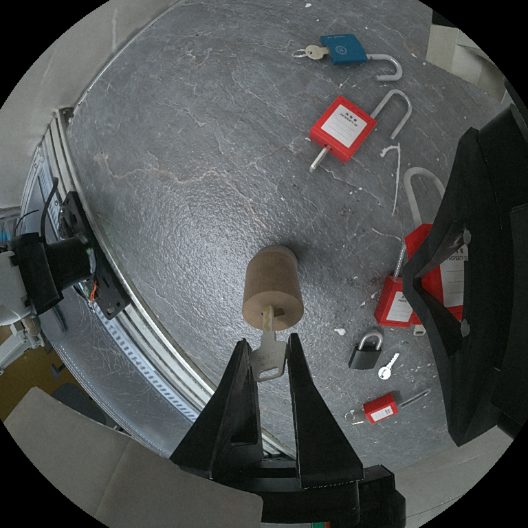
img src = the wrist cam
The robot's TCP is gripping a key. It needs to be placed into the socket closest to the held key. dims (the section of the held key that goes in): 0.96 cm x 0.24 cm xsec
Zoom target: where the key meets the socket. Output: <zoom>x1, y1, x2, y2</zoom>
<zoom>200, 280, 300, 380</zoom>
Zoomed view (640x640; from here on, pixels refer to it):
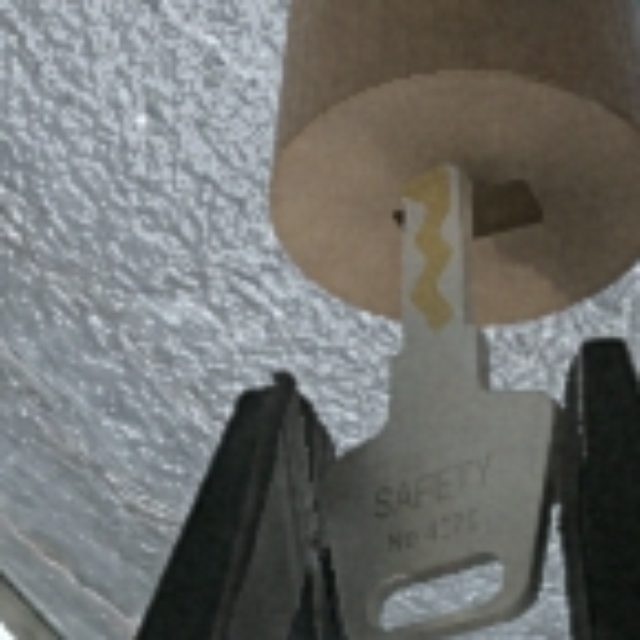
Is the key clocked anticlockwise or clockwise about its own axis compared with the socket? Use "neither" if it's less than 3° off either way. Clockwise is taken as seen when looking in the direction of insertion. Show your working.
Across its leading end, its midline runs from (407, 187) to (463, 162)
Matched to the socket, that would run from (404, 183) to (466, 166)
So it's rolled about 11° anticlockwise
Answer: Anticlockwise
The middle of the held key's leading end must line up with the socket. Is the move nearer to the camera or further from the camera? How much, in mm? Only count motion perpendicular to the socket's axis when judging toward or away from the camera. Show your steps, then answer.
Leading end at (435, 175), socket at (469, 216)
Gap along the axis ≈ 0.1 mm
Pushed straight in, it lands at (435, 174)
Its miss has a component of 43.0 px nearer to the camera
Scale that way ≈ 6.05 px/mm
Offset = 43.0 / 6.05 = 7.1 mm
Answer: Further, 7.1 mm
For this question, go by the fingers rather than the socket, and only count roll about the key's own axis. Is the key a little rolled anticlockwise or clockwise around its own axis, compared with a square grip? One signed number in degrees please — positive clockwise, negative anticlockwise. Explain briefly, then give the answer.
Across its leading end, its midline runs from (407, 187) to (463, 162)
Square in the fingers, that would run from (403, 181) to (467, 168)
So it's rolled about 17° anticlockwise
Answer: -17
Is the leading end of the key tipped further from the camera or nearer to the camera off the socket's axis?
Further
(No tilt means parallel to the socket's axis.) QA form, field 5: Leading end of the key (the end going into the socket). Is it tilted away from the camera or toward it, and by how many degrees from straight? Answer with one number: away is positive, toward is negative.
3°
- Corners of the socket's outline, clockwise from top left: (389, 211), (524, 176), (547, 221), (417, 254)
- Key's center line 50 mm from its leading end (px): (438, 608)
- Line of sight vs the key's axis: 46°
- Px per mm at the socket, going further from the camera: 5.8
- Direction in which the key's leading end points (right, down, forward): [0.01, -0.56, 0.83]
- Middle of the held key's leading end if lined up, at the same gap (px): (469, 217)
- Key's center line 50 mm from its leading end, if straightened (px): (439, 620)
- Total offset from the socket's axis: 7.9 mm
